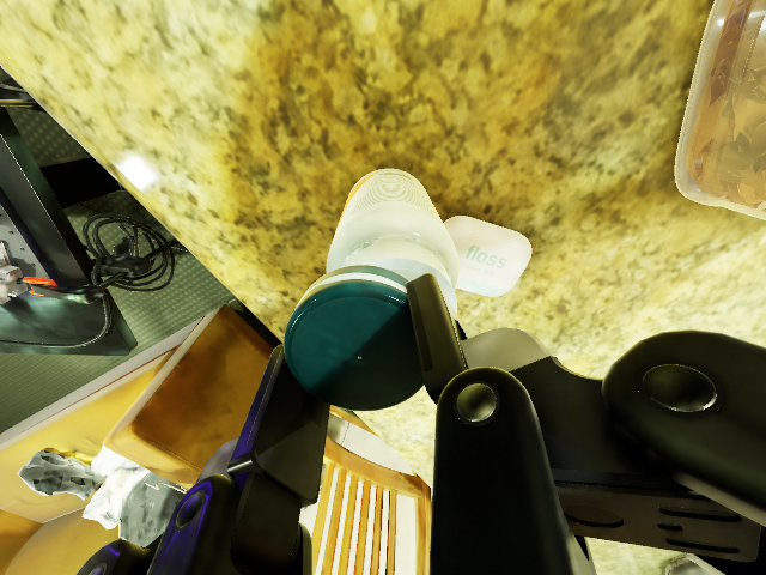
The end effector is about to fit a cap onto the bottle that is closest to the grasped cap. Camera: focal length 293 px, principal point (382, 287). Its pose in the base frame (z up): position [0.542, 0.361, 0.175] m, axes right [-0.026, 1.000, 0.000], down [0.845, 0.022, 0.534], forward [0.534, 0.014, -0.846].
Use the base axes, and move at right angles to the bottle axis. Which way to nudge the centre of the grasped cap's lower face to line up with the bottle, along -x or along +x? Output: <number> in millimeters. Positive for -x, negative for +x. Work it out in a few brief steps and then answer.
Move right ≈ 9.4 mm, along [-0.01, 1.00, 0.00]
Move farther from the camera ≈ -2.1 mm, along [1.00, 0.01, 0.00]
x: 9.4 × -0.01 + -2.1 × 1.0 = -2.2 mm
So: 2.2

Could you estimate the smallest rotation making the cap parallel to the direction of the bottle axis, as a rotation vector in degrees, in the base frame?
[-2, 7, 0]

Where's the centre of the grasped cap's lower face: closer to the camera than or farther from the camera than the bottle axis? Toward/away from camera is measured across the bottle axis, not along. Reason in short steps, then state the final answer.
Leading end at (364, 327), bottle at (395, 314)
Gap along the axis ≈ 4.0 mm
Pushed straight on, it lands at (365, 319)
Its miss has a component of 5.4 px farther from the camera
Scale that way ≈ 2.54 px/mm
Offset = 5.4 / 2.54 = 2.1 mm
So: Farther

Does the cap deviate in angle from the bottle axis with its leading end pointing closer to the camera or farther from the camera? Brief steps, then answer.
Leading end at (364, 327)
10 mm back along its center line: (361, 347)
If it were straight, that would be at (362, 351)
The difference has a component of 3.5 px closer to the camera
At about 2.7 px/mm, that's 3.5 / 2.7 = 1.3 mm
Its rear end leans asin(1.3 / 10) = 7° that way, so its leading end points farther from the camera
So: Farther

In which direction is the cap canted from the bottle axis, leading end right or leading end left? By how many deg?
2° right

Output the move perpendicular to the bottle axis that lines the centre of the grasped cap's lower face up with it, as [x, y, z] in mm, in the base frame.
[-2.2, 9.4, 0.0]

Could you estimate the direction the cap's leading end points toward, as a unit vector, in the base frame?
[0.13, 0.03, -0.99]

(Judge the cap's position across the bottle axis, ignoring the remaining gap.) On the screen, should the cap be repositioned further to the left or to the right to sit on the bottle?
It should be repositioned further to the right.

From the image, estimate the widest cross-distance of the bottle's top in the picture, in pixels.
124

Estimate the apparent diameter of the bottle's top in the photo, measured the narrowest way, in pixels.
98

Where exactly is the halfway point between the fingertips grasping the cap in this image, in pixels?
(365, 331)

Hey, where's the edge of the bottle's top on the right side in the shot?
(457, 314)

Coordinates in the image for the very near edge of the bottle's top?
(398, 258)

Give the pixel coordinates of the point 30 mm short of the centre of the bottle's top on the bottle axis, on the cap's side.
(400, 396)

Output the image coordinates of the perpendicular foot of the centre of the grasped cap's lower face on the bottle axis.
(395, 322)
